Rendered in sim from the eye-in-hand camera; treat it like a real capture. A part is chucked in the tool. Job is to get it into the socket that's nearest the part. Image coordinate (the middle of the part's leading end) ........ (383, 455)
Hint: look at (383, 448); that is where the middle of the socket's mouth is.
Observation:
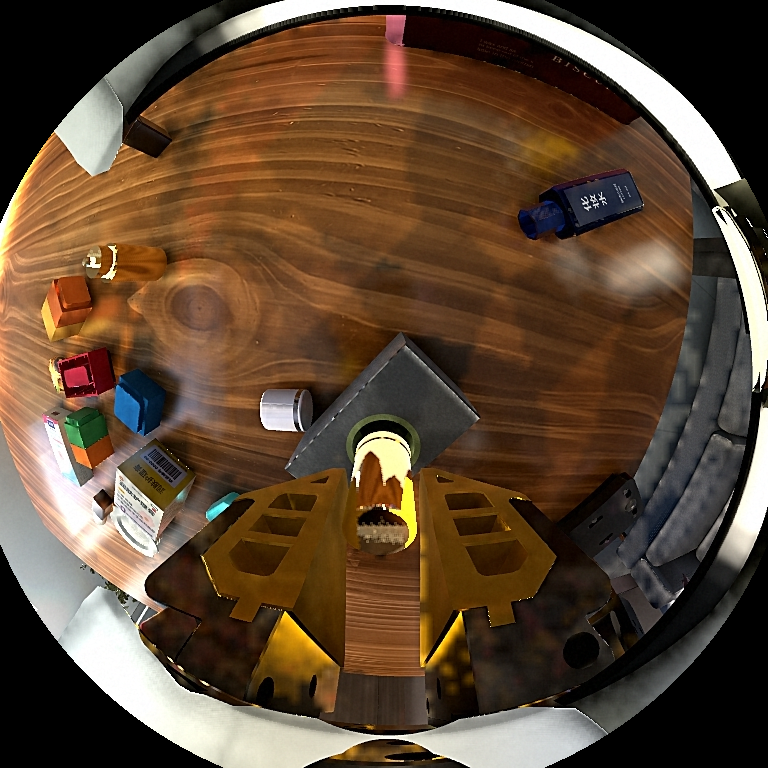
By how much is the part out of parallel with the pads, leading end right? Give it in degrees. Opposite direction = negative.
0
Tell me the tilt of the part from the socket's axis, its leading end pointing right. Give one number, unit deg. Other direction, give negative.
0
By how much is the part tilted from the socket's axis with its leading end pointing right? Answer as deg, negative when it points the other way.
0
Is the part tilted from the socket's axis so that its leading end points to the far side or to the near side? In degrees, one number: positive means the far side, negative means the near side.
-1
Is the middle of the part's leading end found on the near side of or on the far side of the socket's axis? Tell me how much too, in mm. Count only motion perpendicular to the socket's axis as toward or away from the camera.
near side, 2.0 mm
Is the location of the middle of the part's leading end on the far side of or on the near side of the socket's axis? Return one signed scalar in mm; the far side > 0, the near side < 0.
-2.0
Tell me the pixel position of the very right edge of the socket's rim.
(414, 448)
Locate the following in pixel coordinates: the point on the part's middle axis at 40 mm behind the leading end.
(379, 530)
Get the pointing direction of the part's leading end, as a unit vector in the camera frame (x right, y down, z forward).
[0.02, -0.31, 0.95]
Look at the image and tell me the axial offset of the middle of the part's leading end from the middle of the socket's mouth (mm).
9.0 mm
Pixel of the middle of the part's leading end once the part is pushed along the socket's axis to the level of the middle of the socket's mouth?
(383, 444)
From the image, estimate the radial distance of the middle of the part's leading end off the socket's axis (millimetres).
2.0 mm
